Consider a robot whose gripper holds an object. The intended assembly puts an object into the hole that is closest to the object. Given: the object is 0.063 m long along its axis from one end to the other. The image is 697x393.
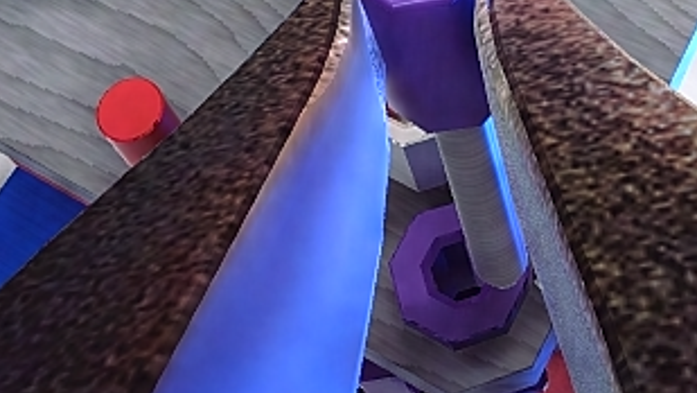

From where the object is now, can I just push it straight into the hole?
Not yet. Swing the object's tail end 14 degrees toward the viewer, pivoting on its bottom. Move the object 5.4 mm to the left and 4.7 mm away from the viewer. Then guide it straight in.
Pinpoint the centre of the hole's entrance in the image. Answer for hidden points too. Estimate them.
[459, 268]
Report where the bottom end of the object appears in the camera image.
[504, 274]
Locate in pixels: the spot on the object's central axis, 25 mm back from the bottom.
[475, 165]
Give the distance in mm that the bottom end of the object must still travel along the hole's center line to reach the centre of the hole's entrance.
6.9 mm
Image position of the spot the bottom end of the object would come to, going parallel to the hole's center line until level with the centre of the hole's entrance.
[508, 289]
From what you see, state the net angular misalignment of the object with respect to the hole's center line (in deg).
14
